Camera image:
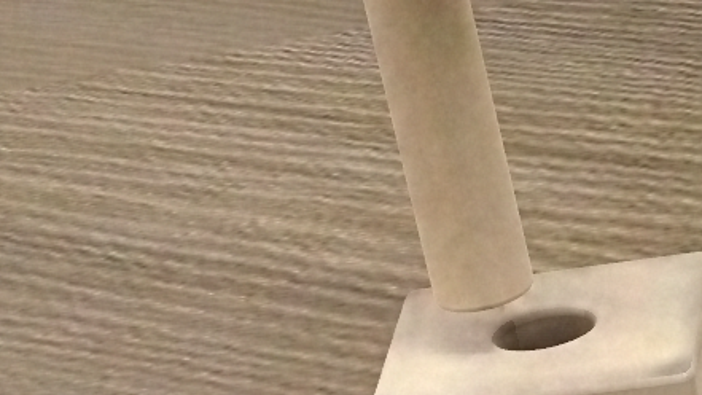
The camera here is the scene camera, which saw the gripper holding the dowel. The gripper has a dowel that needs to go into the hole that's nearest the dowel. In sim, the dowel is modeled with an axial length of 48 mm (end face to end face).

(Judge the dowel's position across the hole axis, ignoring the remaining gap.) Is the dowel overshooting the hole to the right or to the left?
left
